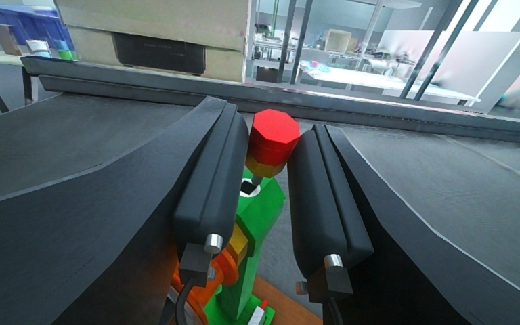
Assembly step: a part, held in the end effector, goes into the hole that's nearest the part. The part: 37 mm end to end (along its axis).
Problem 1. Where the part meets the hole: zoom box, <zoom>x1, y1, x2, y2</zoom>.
<zoom>190, 100, 290, 200</zoom>
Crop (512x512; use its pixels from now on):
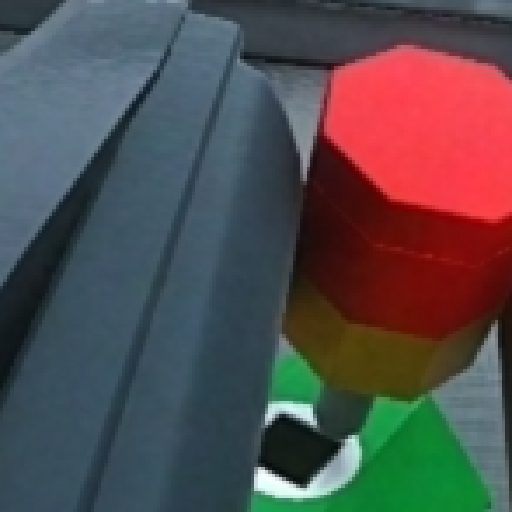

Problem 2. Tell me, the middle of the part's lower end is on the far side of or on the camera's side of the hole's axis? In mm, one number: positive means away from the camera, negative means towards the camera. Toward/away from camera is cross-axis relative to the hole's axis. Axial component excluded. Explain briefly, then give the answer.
Lower end at (335, 425), hole at (292, 447)
Gap along the axis ≈ 1.6 mm
Pushed straight in, it lands at (334, 437)
Its miss has a component of 15.4 px away from the camera
Scale that way ≈ 7.18 px/mm
Offset = 15.4 / 7.18 = 2.1 mm
So: +2.1

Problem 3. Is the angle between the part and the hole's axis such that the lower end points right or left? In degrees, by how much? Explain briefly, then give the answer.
Lower end at (335, 425)
30 mm back along its center line: (418, 201)
If it were straight, that would be at (382, 130)
The difference has a component of 42.0 px right
At about 13.58 px/mm, that's 42.0 / 13.58 = 3.1 mm
Its top leans asin(3.1 / 30) = 6° that way, so its lower end points left
So: Left, 6°

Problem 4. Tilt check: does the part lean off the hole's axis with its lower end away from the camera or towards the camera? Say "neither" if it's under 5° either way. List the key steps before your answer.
If it were straight, the part would be seen about 49° from end-on
It's seen about 34° from end-on
Its top leans 49 - 34 = 15° towards the camera, so its lower end points away from the camera
So: Away
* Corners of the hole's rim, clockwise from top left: (241, 451), (282, 414), (340, 443), (302, 483)
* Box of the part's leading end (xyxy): [311, 404, 359, 446]
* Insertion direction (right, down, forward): [-0.13, 0.81, 0.57]
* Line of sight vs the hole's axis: 48°
